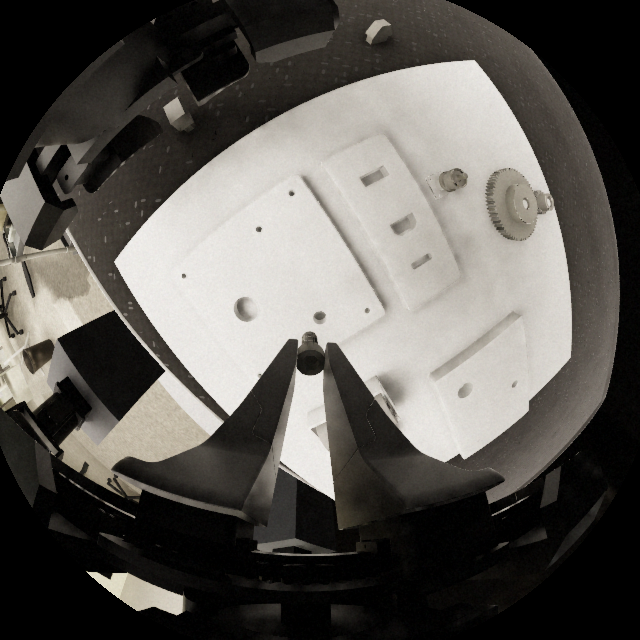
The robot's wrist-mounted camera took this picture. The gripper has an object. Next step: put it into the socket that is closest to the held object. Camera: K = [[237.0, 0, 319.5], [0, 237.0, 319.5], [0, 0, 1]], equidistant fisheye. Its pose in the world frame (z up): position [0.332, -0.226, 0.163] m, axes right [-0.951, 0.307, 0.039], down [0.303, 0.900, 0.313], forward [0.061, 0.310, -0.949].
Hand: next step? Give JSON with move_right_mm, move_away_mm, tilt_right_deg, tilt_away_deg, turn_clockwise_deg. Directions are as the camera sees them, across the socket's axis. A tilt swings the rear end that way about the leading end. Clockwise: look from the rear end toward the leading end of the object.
{"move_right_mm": 6.9, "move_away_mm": 0.0, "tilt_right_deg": -1, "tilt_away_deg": 1, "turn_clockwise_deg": 0}
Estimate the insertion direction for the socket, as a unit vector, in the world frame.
[0.00, 0.00, -1.00]
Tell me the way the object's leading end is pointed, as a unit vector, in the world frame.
[0.02, 0.01, -1.00]
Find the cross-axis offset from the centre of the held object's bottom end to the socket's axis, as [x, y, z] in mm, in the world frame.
[-6.7, 1.8, 0.0]
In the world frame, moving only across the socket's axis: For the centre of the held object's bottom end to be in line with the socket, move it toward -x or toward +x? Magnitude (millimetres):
6.7 mm -x
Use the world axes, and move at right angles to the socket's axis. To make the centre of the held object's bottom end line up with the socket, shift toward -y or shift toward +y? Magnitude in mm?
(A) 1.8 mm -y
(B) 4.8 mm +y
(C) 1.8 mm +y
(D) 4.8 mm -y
C
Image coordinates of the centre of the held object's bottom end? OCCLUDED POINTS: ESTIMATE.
[309, 338]
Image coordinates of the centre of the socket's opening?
[320, 317]
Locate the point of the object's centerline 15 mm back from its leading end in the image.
[310, 349]
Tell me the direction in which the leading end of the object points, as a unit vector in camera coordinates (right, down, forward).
[-0.06, -0.30, 0.95]
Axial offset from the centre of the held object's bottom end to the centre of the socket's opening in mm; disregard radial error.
33.3 mm
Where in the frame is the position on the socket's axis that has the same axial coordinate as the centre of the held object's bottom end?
[322, 337]
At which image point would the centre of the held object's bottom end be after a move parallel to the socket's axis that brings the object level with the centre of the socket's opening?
[309, 318]
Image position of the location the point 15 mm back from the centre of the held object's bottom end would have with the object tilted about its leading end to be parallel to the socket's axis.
[309, 350]
